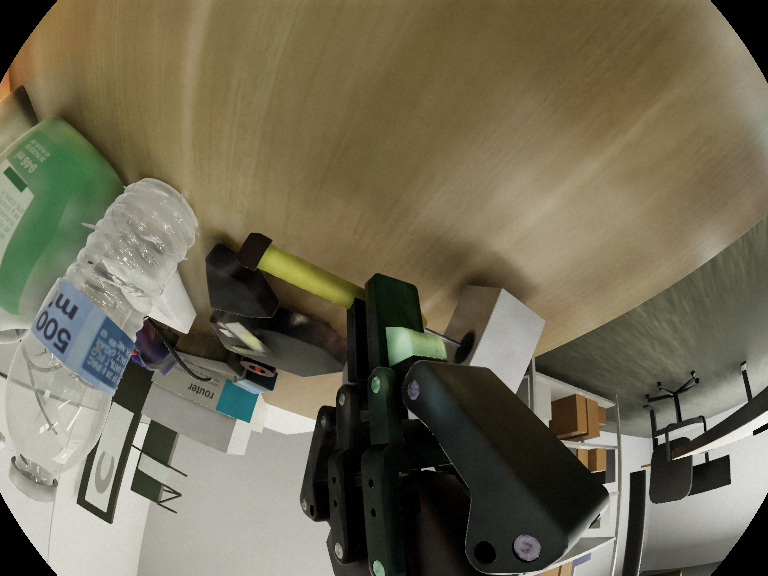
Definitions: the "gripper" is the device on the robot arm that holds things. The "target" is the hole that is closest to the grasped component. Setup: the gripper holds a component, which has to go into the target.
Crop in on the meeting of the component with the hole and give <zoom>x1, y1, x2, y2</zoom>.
<zoom>410, 290, 510, 390</zoom>
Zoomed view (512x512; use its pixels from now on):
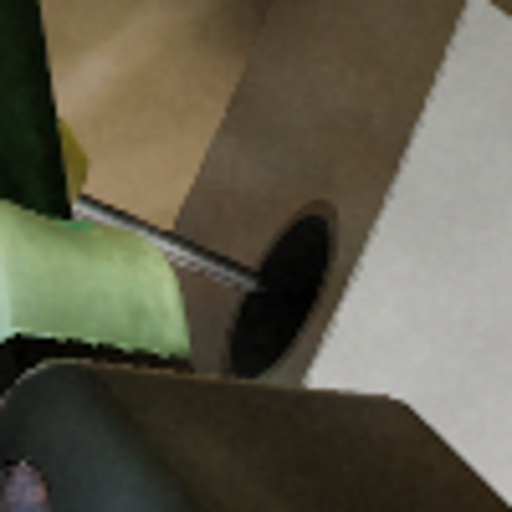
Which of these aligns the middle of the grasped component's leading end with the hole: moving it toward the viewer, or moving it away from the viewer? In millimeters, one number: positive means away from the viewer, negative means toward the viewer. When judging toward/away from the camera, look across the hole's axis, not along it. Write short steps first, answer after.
Leading end at (265, 287), hole at (279, 297)
Gap along the axis ≈ 0.1 mm
Pushed straight in, it lands at (266, 288)
Its miss has a component of 15.8 px away from the viewer
Scale that way ≈ 6.19 px/mm
Offset = 15.8 / 6.19 = 2.6 mm
=> -2.6
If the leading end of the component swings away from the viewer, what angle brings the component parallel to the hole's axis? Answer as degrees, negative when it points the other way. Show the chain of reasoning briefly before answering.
Leading end at (265, 287)
20 mm back along its center line: (125, 225)
If it were straight, that would be at (123, 216)
The difference has a component of 5.3 px toward the viewer
At about 5.78 px/mm, that's 5.3 / 5.78 = 0.9 mm
Its back end leans asin(0.9 / 20) = 3° that way, so its leading end points away from the viewer
=> -3
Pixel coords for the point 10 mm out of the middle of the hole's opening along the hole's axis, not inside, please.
(211, 262)
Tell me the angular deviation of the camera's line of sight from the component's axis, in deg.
48°
